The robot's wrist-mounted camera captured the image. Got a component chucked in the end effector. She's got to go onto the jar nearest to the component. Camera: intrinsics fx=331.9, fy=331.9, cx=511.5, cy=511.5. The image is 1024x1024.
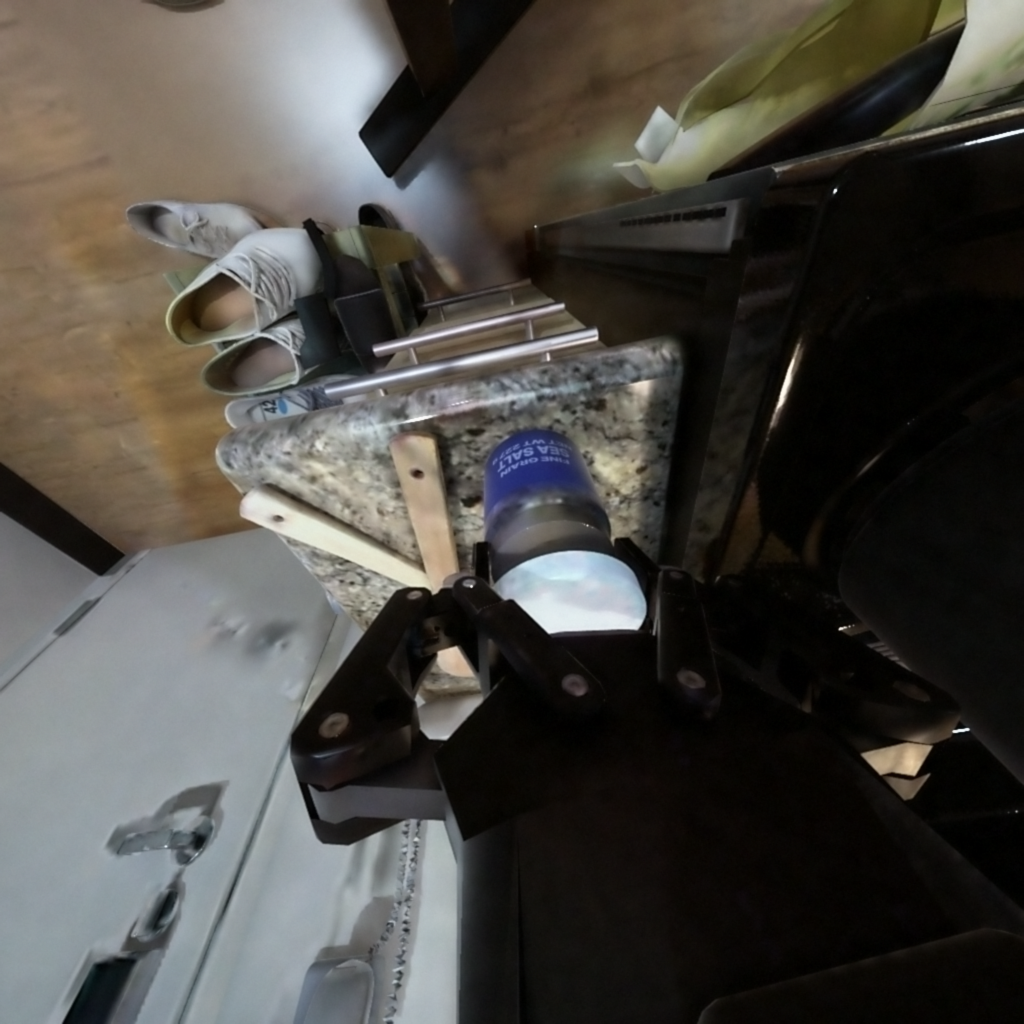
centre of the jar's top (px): (553, 568)
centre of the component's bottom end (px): (561, 602)
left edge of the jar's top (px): (492, 581)
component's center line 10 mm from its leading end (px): (566, 623)
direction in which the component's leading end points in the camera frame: [-0.07, -0.64, 0.76]
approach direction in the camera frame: [-0.07, -0.63, 0.77]
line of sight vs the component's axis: 57°
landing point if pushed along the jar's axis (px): (555, 573)
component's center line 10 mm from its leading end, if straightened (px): (566, 623)
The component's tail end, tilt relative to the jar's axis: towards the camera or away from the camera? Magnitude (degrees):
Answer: 1° away
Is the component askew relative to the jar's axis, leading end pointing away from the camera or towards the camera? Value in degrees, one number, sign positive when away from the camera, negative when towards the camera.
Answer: -1
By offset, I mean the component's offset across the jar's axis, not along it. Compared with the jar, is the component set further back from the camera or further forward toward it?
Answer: Further back
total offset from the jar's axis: 0.0038 m
